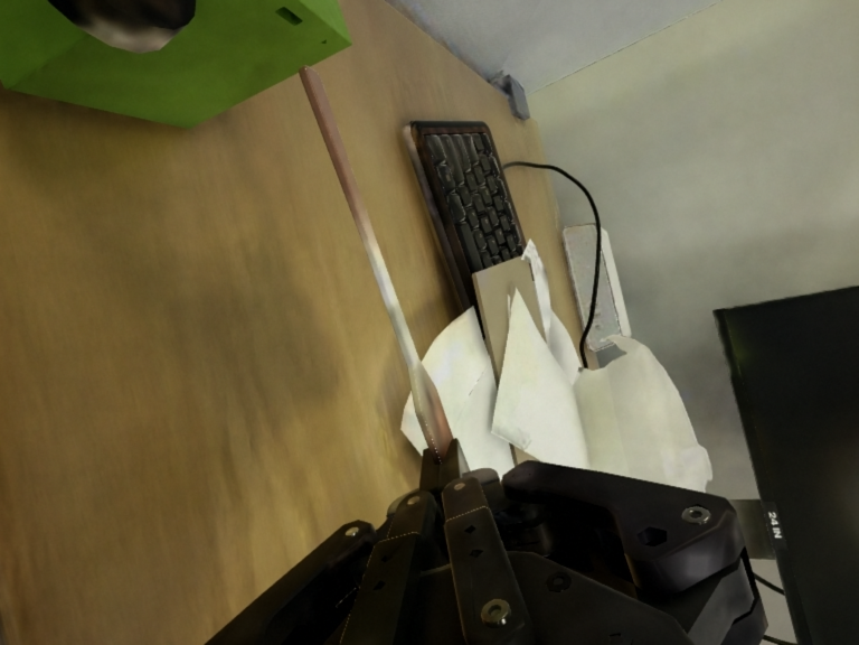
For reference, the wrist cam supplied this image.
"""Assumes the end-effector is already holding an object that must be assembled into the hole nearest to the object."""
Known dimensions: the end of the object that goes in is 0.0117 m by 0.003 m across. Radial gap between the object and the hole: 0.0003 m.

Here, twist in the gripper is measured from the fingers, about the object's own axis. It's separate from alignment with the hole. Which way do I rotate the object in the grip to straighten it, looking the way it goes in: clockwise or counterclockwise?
clockwise

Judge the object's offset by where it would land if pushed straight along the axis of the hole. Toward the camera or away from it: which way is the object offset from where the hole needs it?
Away

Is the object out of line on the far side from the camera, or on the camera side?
On the far side from the camera, 3 mm.
